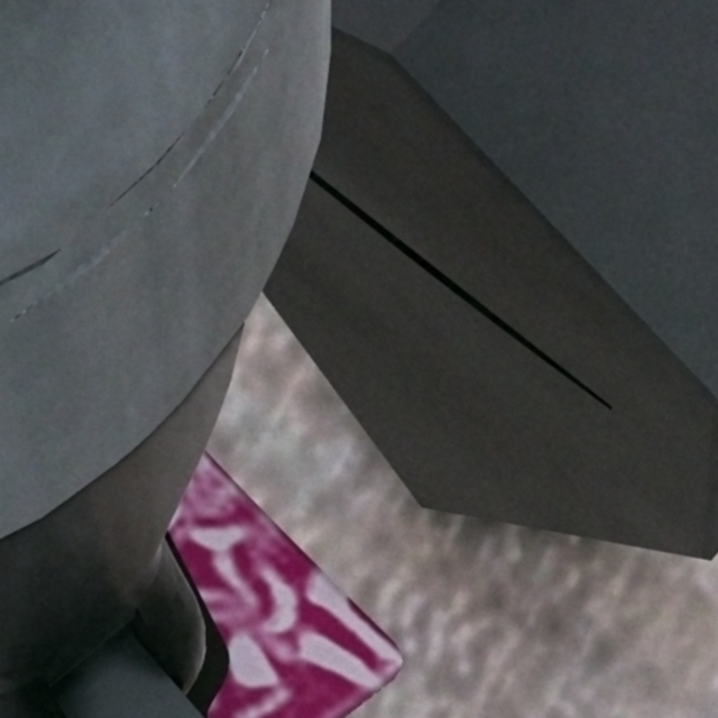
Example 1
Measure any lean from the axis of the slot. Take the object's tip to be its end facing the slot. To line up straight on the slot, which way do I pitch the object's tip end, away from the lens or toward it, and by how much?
Toward the lens, 12°
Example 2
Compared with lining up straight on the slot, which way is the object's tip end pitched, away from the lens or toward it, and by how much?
Away from the lens, 12°
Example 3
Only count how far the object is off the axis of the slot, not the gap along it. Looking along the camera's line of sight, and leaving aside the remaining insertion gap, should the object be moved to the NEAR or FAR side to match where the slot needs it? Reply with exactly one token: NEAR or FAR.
FAR
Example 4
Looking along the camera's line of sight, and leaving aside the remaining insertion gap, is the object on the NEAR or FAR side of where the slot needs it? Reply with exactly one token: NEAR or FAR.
NEAR
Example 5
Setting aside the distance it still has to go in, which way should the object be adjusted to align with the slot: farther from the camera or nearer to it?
Farther
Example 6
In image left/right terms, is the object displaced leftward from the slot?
No
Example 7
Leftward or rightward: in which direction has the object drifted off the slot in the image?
Rightward
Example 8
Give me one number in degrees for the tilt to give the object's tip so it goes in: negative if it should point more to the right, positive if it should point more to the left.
+10°
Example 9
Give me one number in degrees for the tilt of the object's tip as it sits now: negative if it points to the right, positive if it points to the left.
-10°
